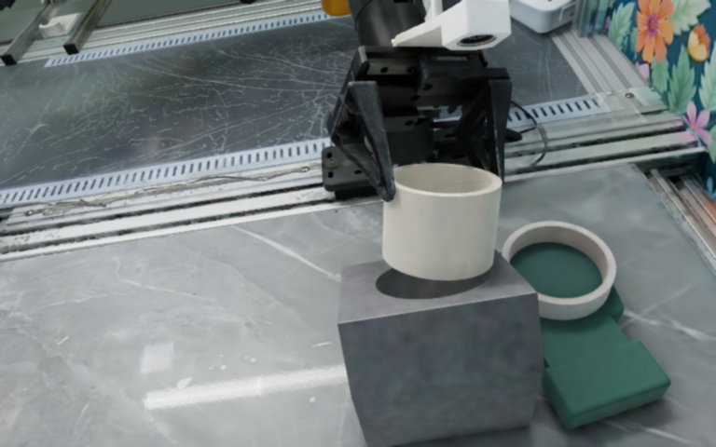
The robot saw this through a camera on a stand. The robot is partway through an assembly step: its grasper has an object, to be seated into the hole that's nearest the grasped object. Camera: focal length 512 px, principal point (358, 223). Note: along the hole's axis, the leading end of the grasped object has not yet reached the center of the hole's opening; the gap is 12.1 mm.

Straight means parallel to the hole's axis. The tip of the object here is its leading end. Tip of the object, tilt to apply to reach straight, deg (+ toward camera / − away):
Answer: 7°
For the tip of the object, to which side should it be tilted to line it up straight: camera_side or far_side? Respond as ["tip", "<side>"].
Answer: ["tip", "camera_side"]
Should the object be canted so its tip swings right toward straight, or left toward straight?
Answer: Right
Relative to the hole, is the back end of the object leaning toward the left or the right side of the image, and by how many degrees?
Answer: Toward the right side, 11 degrees
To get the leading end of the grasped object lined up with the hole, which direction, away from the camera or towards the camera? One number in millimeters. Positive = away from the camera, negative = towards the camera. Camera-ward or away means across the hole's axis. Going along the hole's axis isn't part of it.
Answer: -10.5
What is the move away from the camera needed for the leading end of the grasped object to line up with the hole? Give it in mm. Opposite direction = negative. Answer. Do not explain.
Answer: -10.5
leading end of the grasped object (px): (437, 254)
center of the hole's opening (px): (432, 276)
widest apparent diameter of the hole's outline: 117 px
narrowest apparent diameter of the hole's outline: 40 px
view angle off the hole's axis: 70°
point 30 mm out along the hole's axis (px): (426, 236)
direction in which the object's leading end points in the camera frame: [-0.01, 0.93, 0.37]
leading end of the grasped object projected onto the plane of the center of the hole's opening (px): (439, 270)
